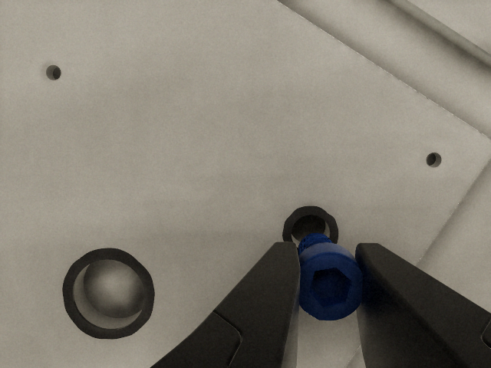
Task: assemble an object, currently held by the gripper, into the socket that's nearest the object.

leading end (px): [315, 249]
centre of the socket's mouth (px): [310, 233]
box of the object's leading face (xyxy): [297, 232, 333, 267]
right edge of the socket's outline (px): [330, 234]
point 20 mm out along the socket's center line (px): [318, 254]
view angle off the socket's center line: 12 deg
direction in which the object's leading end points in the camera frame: [0.03, -0.12, 0.99]
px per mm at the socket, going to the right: 4.4
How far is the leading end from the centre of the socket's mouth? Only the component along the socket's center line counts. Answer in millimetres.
Can't tell exactly from nearly end-on: roughly 0 to 10 mm. A side view would settle it.
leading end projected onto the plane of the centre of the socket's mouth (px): [315, 248]
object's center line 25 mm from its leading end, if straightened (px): [327, 281]
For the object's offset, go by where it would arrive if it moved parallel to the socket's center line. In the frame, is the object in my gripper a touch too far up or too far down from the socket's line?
down
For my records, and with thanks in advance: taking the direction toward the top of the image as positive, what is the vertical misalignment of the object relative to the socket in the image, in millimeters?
-3 mm
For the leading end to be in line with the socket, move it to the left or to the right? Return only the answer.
left
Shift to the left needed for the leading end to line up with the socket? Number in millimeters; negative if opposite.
1
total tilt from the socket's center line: 0 deg
